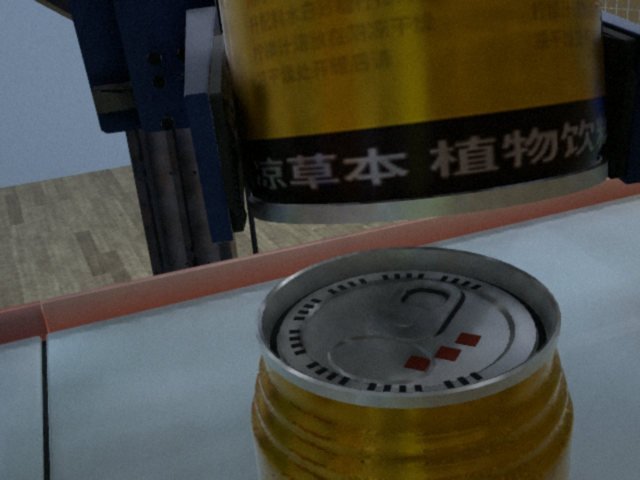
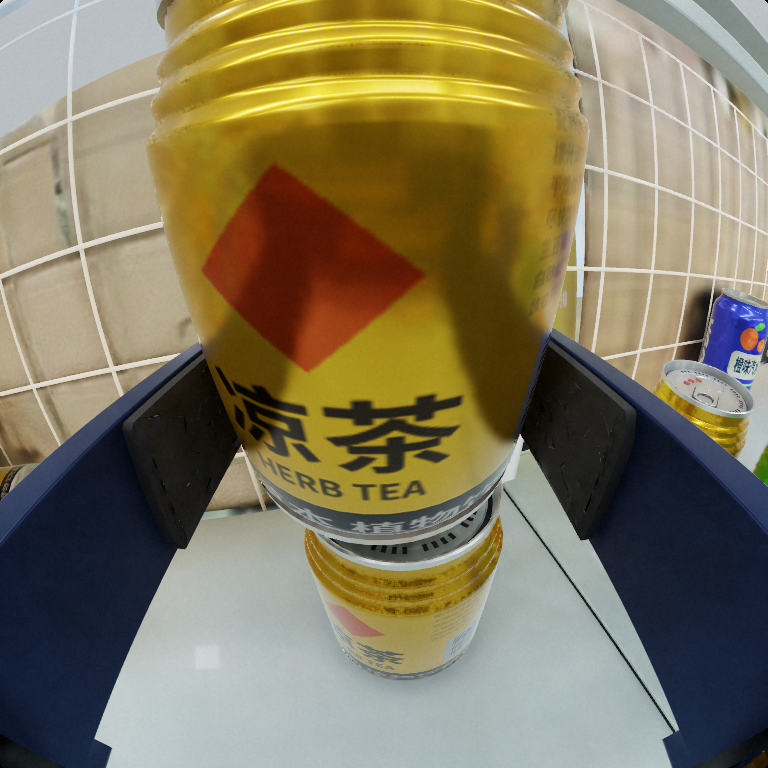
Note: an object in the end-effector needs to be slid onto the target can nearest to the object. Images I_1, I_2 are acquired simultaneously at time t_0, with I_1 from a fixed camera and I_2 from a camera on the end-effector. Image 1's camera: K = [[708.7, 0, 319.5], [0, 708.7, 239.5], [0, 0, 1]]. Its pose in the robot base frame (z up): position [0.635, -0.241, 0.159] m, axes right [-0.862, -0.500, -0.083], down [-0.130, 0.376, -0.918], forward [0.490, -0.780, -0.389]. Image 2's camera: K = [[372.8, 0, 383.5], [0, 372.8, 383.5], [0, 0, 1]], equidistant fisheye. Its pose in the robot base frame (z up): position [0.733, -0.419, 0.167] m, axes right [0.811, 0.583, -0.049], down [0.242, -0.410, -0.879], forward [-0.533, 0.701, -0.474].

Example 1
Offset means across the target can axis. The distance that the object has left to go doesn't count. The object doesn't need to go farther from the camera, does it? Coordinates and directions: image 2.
Yes, it does.

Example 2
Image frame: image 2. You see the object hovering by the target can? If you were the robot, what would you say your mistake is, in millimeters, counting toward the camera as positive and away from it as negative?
+2.8 mm

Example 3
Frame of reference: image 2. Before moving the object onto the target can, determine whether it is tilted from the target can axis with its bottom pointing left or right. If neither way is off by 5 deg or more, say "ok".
ok

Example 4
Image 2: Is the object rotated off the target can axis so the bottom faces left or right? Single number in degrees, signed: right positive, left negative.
-1

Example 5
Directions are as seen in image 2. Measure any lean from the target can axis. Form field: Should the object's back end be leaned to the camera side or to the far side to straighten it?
The back end should be leaned 13° to the far side.

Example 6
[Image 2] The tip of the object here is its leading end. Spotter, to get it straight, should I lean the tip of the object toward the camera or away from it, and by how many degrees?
Toward the camera, 13°

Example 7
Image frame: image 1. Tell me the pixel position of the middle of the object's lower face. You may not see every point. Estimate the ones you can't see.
(422, 190)

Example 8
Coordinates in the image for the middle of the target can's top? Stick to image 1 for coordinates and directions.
(403, 306)

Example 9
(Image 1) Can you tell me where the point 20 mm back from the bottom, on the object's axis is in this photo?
(411, 82)

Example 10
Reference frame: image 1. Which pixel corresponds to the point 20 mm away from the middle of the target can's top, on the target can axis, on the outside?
(399, 211)

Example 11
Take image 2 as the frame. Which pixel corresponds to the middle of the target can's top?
(402, 481)

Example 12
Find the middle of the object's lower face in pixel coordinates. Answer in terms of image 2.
(380, 424)

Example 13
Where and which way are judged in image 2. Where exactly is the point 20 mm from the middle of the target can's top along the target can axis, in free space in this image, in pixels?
(400, 425)

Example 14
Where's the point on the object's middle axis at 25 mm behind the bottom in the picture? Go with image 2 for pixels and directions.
(376, 341)

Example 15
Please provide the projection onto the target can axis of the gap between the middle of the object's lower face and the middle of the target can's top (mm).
22.5

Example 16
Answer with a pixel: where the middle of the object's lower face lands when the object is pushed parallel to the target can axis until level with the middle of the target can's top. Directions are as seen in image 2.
(384, 489)

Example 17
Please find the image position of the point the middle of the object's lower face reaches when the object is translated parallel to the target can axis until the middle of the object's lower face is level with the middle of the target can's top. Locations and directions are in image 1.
(425, 296)

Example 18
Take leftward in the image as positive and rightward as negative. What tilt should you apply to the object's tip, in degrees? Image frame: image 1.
4°
